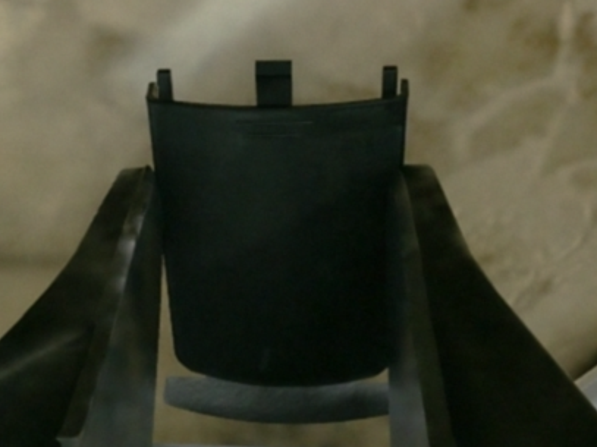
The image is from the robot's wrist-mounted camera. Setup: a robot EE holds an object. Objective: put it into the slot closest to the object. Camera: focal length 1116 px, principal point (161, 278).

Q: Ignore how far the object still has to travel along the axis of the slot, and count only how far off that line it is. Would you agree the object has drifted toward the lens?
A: No
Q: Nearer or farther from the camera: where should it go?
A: nearer
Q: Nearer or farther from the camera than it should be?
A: farther
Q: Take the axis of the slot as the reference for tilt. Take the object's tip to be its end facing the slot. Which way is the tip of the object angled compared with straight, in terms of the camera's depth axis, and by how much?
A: Away from the camera, 7°
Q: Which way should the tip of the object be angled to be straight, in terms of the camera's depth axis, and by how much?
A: Toward the camera, 7°
